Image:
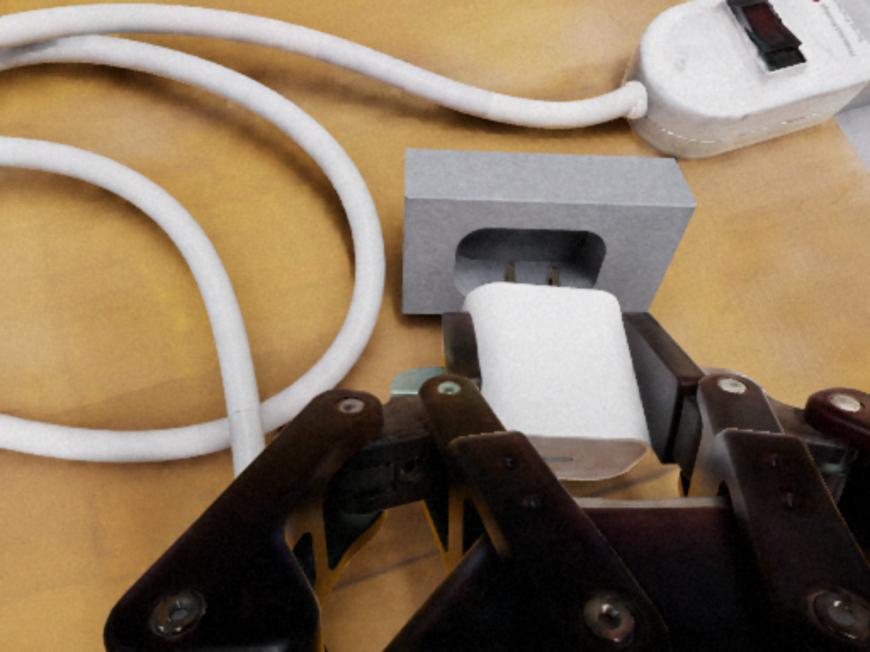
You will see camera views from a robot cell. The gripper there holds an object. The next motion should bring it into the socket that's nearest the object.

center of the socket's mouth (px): [528, 266]
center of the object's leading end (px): [529, 268]
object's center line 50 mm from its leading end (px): [551, 429]
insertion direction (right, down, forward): [-0.02, -0.75, 0.66]
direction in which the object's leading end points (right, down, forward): [-0.02, -0.83, 0.55]

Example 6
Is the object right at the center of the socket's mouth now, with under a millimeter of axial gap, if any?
yes
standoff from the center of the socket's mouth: 0.4 mm
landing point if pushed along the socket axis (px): [529, 267]
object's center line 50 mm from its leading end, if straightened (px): [555, 415]

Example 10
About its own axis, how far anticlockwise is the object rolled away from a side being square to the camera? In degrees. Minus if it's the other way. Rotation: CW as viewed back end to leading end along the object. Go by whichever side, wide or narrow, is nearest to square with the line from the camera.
-21.3

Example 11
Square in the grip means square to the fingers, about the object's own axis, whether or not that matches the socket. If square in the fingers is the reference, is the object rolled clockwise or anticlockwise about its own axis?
clockwise

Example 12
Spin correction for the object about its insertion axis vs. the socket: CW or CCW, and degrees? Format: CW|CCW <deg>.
CCW 5.8

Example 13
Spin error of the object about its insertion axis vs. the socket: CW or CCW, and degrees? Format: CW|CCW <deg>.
CW 5.8

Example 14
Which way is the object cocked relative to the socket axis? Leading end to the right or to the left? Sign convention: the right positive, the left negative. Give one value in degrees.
1.8

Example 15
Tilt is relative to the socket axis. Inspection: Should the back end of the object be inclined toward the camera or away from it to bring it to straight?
The back end should be inclined 7.7° toward the camera.
